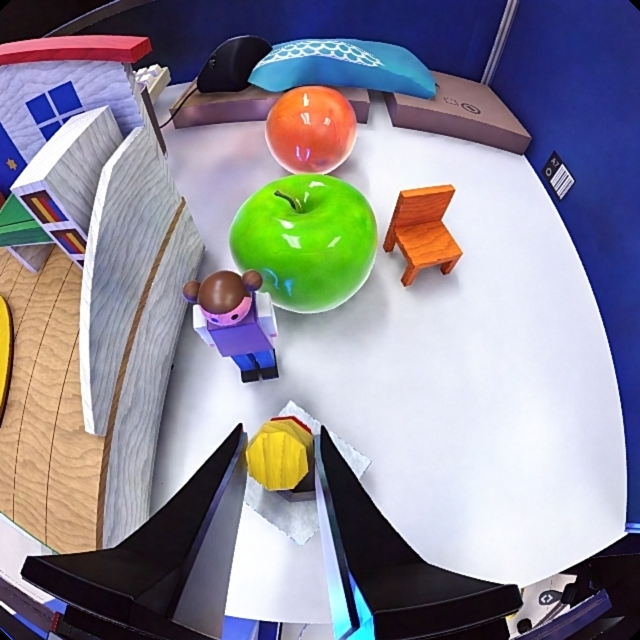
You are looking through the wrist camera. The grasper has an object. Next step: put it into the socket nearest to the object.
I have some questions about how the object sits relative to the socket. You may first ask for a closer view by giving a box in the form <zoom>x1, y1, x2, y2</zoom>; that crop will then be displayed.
<zoom>200, 330, 420, 550</zoom>
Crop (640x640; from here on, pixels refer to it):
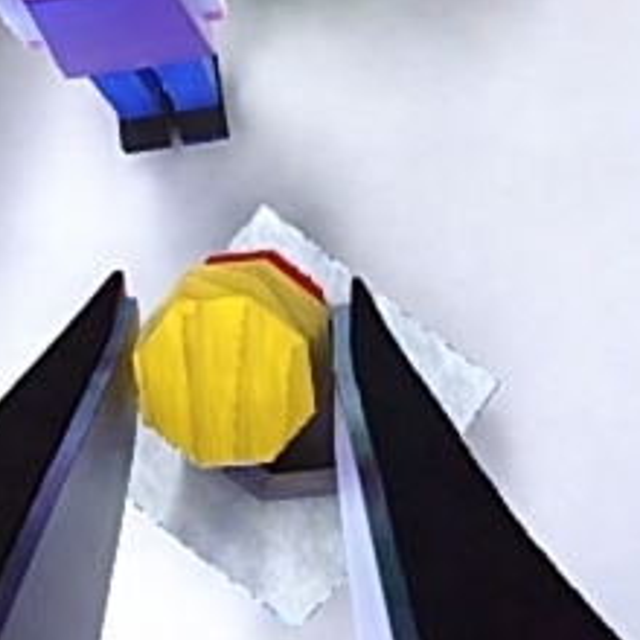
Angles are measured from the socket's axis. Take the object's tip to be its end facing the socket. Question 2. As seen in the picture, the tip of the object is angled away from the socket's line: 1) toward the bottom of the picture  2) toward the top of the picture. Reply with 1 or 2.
2
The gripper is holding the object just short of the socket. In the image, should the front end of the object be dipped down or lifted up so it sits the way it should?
down
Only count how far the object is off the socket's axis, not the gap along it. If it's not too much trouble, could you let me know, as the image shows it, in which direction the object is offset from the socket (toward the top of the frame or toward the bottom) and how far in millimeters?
Toward the top of the frame, 11.5 mm
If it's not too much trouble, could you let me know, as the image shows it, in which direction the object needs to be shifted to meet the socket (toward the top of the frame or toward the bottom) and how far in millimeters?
Toward the bottom of the frame, 11.5 mm
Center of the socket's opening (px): (292, 400)
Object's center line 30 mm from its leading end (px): (230, 369)
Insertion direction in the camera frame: [-0.03, 0.41, 0.91]
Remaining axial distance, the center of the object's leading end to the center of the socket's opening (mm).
Hard to tell when looking along the axis: roughly 0 to 10 mm. A look from the side would settle it.
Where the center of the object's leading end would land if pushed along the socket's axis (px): (254, 323)
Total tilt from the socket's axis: 12°
